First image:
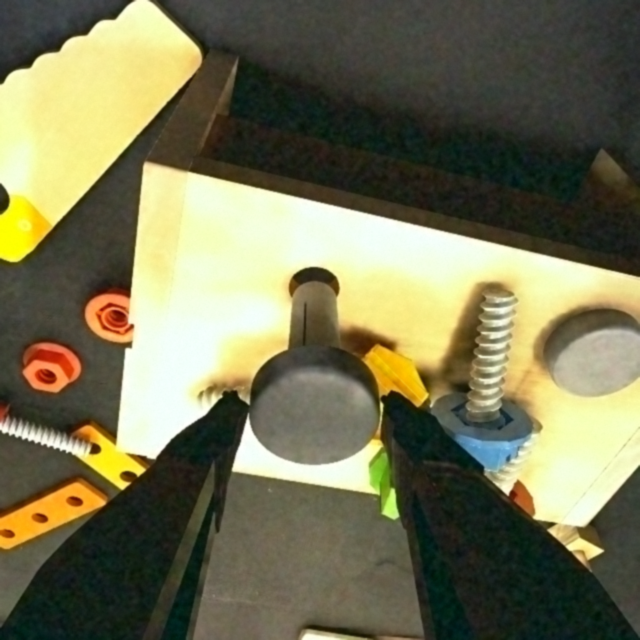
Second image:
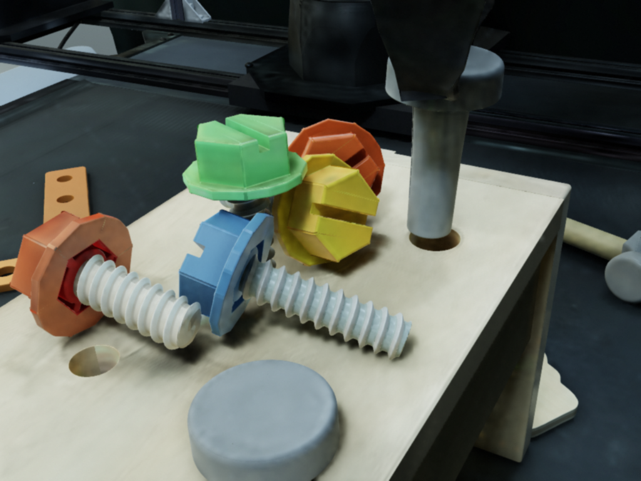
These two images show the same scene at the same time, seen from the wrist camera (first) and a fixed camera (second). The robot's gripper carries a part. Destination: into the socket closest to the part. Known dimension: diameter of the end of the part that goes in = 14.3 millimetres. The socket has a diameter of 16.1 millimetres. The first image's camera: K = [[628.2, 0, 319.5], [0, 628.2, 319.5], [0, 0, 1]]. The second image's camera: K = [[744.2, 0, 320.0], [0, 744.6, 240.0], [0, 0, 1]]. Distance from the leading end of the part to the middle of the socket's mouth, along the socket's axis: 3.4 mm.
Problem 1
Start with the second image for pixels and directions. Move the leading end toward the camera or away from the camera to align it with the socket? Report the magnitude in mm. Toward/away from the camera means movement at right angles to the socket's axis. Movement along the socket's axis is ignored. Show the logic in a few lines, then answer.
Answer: The second image: leading end at (428, 227), socket at (434, 237)
The first image: leading end at (314, 299), socket at (314, 288)
Let g be the gap along the axis, d the offset away from the second image's camera, and s the offset to the right in the second image
s ≈ -1.9 mm
In the second image it looks 3.0 mm out along the axis: 0.86 g + 0.5 d = 3.0
In the first image it looks 0.1 mm across the axis (right is positive): -0.99 d - 0.12 s = 0.1
Solving: g = 3.4 mm, d = 0.1 mm
Answer: 0.1 mm toward
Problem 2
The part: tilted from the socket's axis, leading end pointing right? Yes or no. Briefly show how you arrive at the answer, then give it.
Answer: Leading end at (428, 227)
30 mm back along its center line: (437, 140)
If it were straight, that would be at (432, 139)
The difference has a component of 5.2 px right
At about 3.41 px/mm, that's 5.2 / 3.41 = 1.5 mm
Its back end leans asin(1.5 / 30) = 3° that way, so its leading end points left
Answer: No
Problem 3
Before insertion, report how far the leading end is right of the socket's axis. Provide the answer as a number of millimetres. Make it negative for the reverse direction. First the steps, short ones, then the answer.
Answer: Leading end at (428, 227), socket at (434, 237)
Gap along the axis ≈ 3.4 mm
Pushed straight in, it lands at (428, 237)
Its miss has a component of 6.1 px left
Scale that way ≈ 3.17 px/mm
Offset = 6.1 / 3.17 = 1.9 mm
Answer: -1.9
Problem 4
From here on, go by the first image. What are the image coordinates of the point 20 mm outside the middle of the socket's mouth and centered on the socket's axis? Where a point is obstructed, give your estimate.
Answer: (314, 327)
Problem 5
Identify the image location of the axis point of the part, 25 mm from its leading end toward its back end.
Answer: (314, 347)
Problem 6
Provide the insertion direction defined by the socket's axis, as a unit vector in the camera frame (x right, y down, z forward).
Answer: [-0.01, -0.61, 0.79]
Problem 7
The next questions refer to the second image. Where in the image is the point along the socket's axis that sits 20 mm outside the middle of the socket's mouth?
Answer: (437, 181)
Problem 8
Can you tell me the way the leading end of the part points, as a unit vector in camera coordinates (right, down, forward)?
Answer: [-0.01, 0.85, 0.52]
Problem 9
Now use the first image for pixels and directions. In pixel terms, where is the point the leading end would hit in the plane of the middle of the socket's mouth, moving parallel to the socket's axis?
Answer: (314, 293)
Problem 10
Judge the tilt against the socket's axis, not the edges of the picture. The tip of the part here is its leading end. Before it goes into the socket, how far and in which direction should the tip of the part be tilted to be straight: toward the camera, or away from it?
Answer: 3° toward the camera
